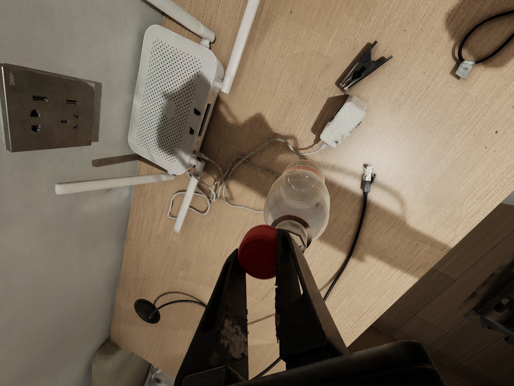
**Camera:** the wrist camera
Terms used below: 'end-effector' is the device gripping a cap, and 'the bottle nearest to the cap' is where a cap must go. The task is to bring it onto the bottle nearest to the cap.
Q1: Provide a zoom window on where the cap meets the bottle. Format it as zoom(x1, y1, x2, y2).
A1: zoom(210, 190, 350, 330)
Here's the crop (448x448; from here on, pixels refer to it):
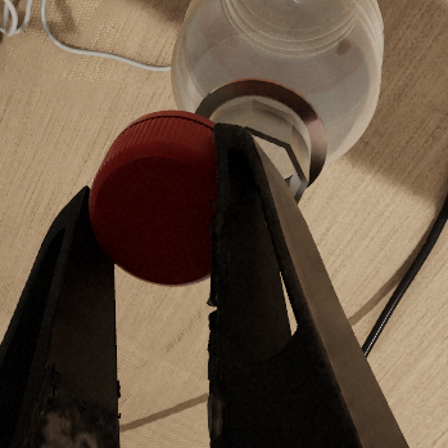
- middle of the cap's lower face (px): (177, 178)
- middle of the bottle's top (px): (248, 178)
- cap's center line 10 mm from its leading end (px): (168, 202)
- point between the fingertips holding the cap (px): (162, 175)
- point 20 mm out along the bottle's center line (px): (235, 235)
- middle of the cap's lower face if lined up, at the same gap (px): (242, 205)
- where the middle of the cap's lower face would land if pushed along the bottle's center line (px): (187, 153)
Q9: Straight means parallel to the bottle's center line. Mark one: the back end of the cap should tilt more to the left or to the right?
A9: left
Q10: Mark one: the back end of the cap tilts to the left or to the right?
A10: right
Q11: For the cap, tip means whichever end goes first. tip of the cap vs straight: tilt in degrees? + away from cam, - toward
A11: +6°
